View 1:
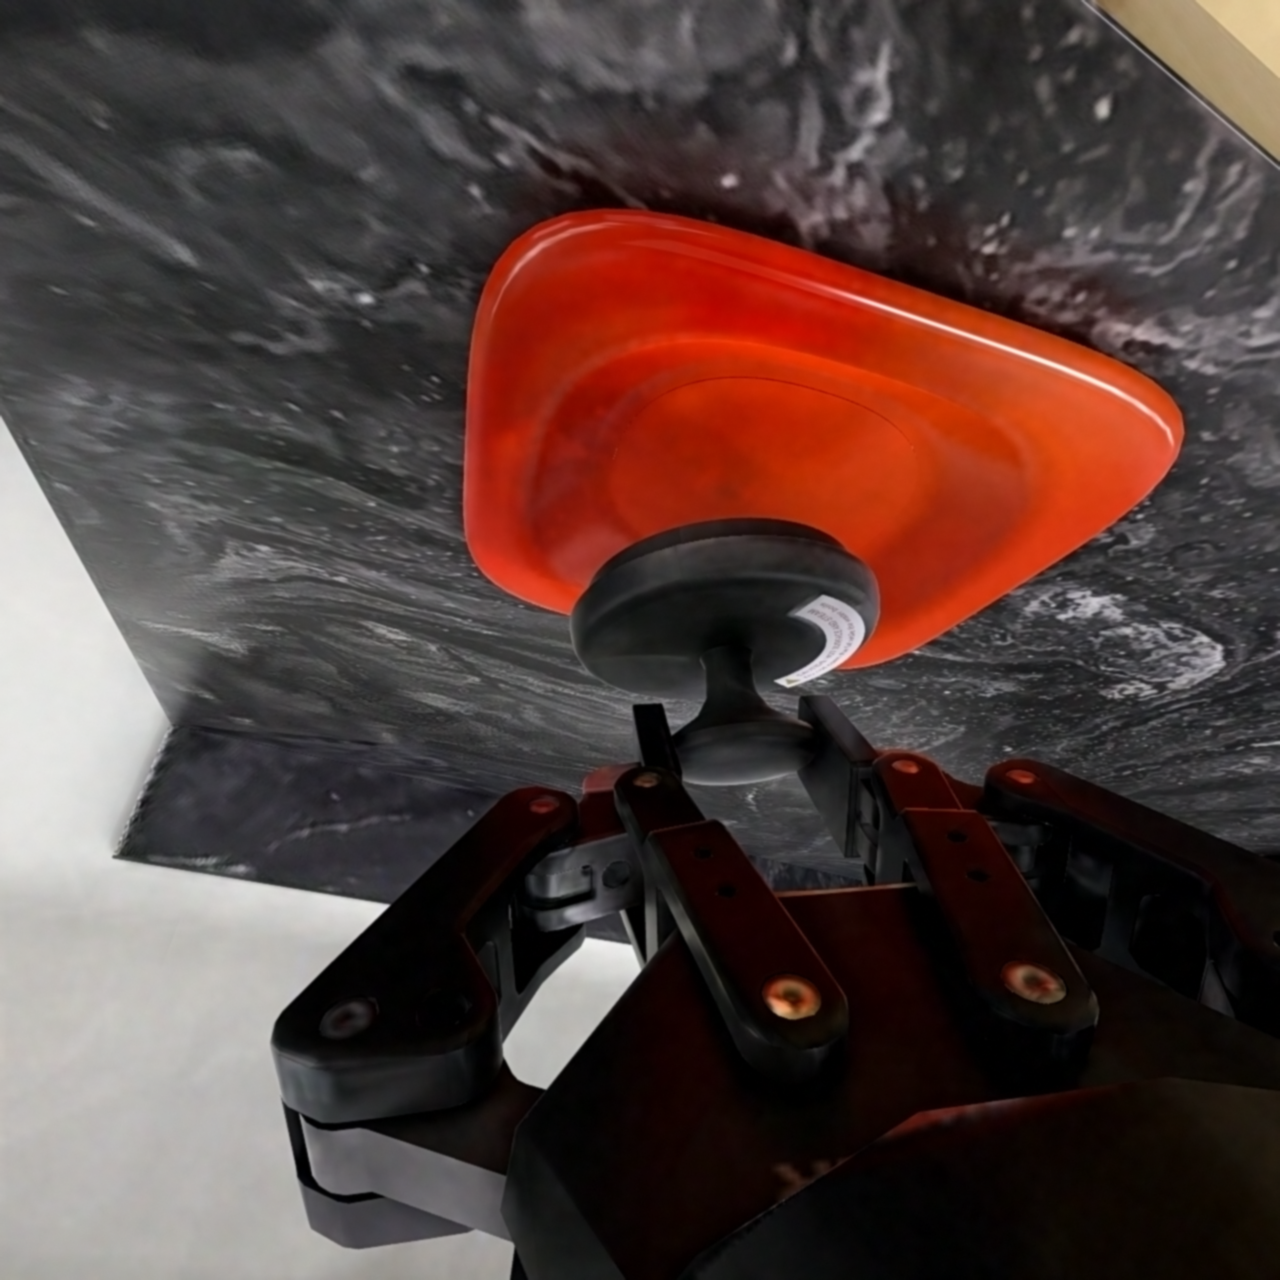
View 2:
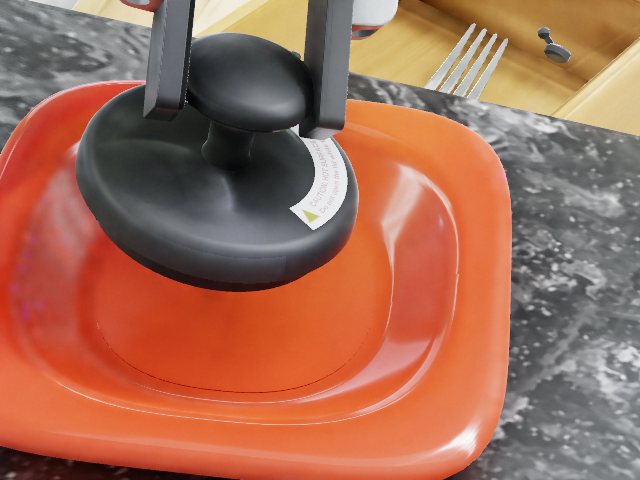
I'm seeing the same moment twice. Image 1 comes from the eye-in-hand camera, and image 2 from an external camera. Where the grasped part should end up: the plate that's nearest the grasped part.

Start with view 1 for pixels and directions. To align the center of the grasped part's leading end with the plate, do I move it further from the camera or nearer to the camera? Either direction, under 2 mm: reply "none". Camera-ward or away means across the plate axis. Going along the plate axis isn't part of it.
none

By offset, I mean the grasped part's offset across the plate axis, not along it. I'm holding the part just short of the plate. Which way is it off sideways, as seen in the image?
Left.

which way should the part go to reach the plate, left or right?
right

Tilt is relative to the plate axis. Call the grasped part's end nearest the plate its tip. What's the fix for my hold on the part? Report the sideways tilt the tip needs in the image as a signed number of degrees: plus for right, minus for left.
12°

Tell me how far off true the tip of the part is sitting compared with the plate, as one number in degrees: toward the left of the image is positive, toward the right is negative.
12°
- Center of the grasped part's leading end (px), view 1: (718, 593)
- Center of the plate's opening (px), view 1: (750, 537)
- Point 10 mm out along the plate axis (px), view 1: (748, 570)
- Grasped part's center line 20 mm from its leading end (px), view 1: (727, 666)
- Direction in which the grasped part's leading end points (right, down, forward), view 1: [-0.07, -0.90, 0.42]
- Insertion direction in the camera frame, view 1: [0.14, -0.90, 0.42]
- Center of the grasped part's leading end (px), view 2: (212, 204)
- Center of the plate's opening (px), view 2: (237, 249)
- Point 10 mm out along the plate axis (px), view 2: (237, 222)
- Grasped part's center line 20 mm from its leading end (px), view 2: (228, 146)
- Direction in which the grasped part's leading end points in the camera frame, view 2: [-0.24, 0.73, 0.64]
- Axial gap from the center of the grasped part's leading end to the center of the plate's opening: 17.6 mm
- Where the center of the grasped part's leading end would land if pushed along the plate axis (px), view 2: (212, 252)
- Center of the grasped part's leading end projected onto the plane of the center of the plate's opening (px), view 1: (724, 535)

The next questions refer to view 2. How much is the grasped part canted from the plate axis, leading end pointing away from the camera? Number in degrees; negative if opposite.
-1

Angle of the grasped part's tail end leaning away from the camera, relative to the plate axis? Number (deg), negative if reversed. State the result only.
1

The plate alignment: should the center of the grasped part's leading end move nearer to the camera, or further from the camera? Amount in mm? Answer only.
1.3 mm further
